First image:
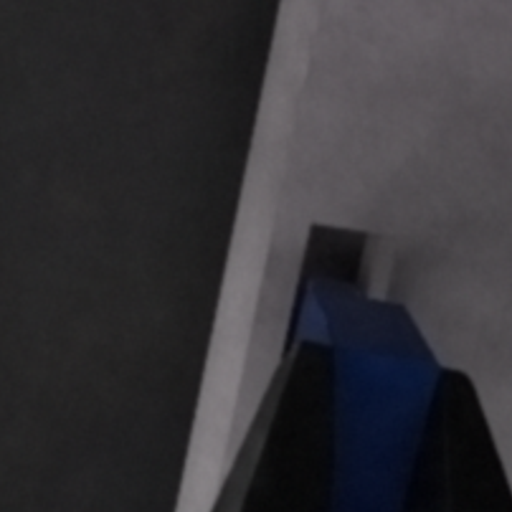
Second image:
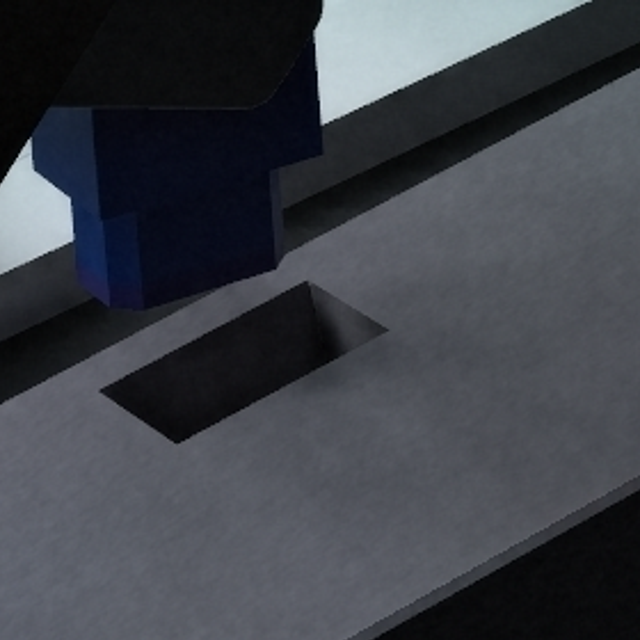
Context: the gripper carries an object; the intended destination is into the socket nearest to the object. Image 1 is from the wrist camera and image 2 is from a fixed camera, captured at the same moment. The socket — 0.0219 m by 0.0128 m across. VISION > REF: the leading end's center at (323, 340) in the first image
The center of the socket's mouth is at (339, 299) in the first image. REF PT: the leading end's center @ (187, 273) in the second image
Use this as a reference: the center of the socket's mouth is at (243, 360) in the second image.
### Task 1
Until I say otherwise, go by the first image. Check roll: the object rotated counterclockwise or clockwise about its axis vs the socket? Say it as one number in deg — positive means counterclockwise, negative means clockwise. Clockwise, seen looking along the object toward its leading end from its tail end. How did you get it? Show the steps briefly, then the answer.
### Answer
Across its leading end, its midline runs from (295, 335) to (352, 346)
Matched to the socket, that would run from (294, 336) to (352, 344)
So it's rolled about 3° clockwise
Final answer: -3

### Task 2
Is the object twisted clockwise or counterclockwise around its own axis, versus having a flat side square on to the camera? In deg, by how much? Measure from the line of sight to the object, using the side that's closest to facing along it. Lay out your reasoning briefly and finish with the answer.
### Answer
Across its leading end, its midline runs from (295, 335) to (352, 346)
Square to the camera, that would run from (296, 352) to (351, 328)
So it's rolled about 35° clockwise
Final answer: 35° clockwise

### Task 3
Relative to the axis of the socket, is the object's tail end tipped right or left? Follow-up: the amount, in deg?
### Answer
4° right

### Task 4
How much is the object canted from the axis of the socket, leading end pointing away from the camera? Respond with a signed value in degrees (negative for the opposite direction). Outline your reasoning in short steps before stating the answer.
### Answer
Leading end at (323, 340)
20 mm back along its center line: (354, 416)
If it were straight, that would be at (347, 442)
The difference has a component of 22.0 px toward the camera
At about 7.45 px/mm, that's 22.0 / 7.45 = 3.0 mm
Its tail end leans asin(3.0 / 20) = 9° that way, so its leading end points away from the camera
Final answer: 9
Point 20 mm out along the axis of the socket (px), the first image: (364, 388)
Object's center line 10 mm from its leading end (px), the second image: (178, 165)
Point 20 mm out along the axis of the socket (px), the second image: (192, 159)
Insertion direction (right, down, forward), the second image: [0.19, 0.82, 0.54]
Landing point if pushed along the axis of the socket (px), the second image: (208, 355)
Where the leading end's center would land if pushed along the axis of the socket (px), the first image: (315, 306)
